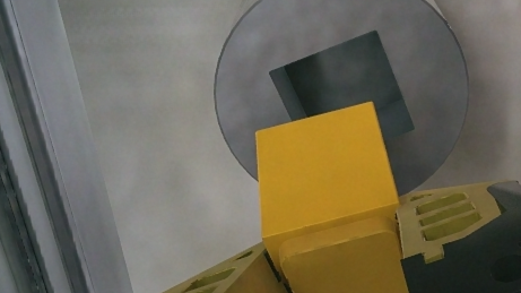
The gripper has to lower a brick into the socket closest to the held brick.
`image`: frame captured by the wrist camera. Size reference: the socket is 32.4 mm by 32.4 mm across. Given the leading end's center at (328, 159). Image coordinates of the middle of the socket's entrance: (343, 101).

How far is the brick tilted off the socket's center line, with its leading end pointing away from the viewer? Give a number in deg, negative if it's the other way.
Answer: -15
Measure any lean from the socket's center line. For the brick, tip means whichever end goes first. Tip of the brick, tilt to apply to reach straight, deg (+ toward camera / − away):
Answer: -15°
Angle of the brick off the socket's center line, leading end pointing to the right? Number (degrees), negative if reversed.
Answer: -5
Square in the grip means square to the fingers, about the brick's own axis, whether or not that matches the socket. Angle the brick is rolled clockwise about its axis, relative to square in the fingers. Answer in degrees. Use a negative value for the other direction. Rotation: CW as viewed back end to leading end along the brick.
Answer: 7
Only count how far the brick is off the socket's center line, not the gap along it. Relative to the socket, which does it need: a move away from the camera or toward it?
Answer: toward
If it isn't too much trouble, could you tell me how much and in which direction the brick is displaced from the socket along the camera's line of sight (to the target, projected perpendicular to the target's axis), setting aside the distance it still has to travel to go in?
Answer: 12 mm away from the camera
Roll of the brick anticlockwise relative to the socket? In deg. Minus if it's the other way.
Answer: -8
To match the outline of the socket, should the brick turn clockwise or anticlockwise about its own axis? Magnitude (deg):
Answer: anticlockwise, 8°
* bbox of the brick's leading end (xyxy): [255, 100, 393, 212]
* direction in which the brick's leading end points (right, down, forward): [-0.18, -0.66, 0.73]
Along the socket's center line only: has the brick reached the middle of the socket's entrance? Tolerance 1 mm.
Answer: no
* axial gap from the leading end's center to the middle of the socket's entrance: 13 mm
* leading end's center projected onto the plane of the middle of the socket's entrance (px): (327, 139)
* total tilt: 16°
